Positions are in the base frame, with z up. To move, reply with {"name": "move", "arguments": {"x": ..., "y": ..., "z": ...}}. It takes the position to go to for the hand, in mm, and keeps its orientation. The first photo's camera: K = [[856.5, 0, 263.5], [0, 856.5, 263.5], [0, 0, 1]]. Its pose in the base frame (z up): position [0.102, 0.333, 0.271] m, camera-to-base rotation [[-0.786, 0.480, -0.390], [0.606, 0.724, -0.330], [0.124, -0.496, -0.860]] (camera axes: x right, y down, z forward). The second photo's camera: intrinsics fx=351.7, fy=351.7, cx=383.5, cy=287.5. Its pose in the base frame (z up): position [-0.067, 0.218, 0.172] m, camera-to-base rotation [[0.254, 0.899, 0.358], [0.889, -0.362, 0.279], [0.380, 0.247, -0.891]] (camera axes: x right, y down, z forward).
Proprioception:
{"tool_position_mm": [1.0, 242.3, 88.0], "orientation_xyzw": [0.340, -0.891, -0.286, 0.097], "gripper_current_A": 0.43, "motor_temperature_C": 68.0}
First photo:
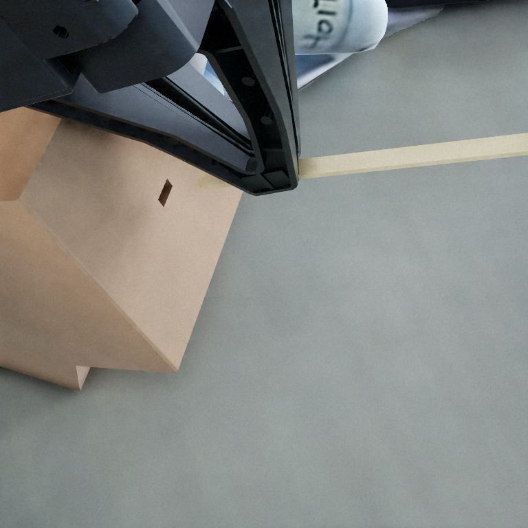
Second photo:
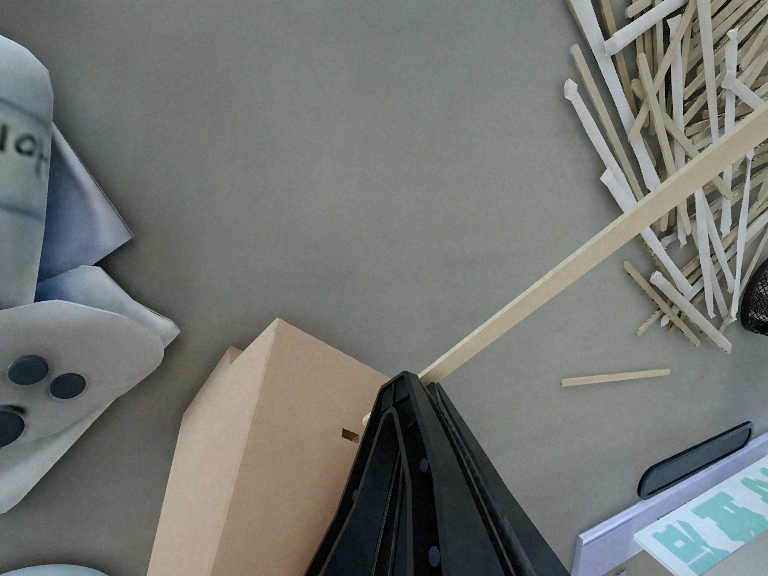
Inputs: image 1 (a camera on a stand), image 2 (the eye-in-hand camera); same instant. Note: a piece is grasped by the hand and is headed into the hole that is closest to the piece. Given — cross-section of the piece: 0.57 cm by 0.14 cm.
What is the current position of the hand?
[1.0, 242.3, 88.0]
